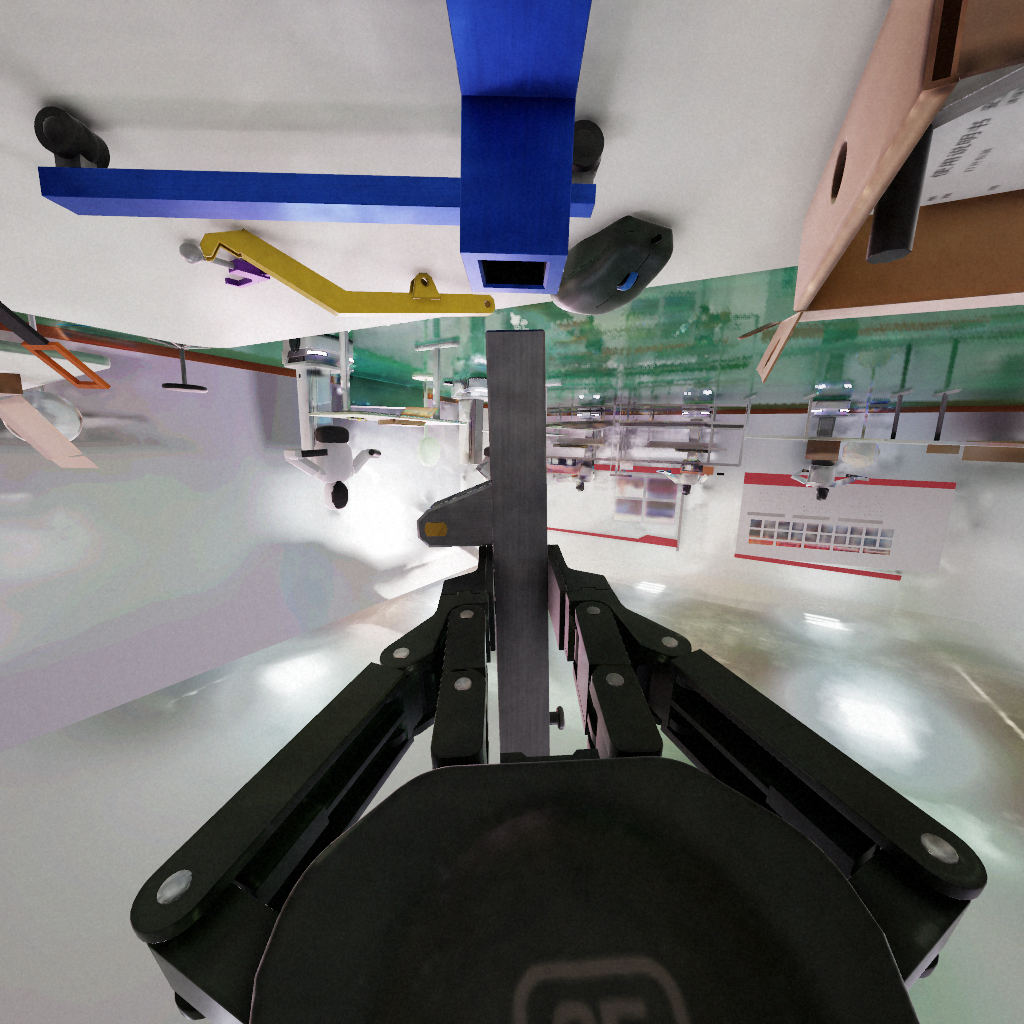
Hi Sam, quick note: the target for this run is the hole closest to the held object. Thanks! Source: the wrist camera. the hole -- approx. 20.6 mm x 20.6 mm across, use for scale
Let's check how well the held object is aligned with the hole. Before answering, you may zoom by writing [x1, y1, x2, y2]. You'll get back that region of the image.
[380, 200, 690, 510]
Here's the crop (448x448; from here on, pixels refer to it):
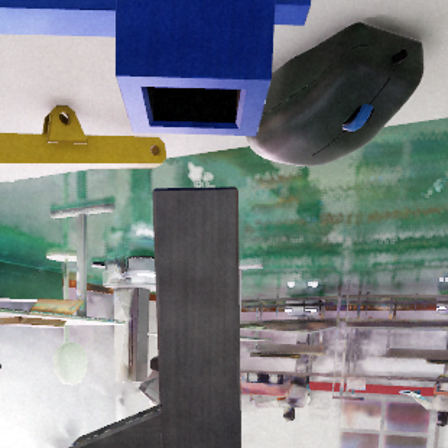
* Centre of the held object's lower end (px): [193, 197]
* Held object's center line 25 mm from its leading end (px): [196, 301]
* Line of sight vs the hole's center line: 69 degrees
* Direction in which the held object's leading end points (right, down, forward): [-0.03, -0.98, -0.17]
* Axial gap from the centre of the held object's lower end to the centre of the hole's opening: 17.6 mm
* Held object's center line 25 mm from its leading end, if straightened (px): [190, 301]

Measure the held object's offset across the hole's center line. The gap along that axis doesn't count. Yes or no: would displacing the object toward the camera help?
Yes

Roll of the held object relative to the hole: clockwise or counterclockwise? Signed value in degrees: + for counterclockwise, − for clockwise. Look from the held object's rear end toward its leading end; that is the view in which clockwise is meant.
-3

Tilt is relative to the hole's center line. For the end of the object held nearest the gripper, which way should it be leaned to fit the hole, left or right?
left

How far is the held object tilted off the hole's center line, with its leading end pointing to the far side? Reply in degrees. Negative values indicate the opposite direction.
0

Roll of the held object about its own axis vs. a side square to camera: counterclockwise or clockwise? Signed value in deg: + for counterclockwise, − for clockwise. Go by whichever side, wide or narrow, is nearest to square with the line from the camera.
-3
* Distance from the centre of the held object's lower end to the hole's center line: 6.9 mm
